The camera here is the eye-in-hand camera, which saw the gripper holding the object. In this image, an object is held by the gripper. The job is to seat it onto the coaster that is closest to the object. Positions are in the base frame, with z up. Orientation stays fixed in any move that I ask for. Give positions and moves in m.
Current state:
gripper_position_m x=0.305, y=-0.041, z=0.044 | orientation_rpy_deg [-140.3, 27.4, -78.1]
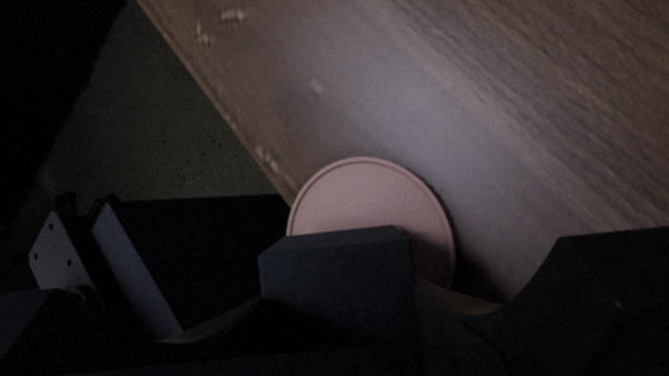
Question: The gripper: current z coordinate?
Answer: 0.044 m
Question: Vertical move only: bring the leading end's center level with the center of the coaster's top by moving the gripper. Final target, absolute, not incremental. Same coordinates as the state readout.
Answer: x=0.305, y=-0.041, z=0.028
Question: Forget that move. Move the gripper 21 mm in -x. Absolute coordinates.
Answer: x=0.284, y=-0.041, z=0.044
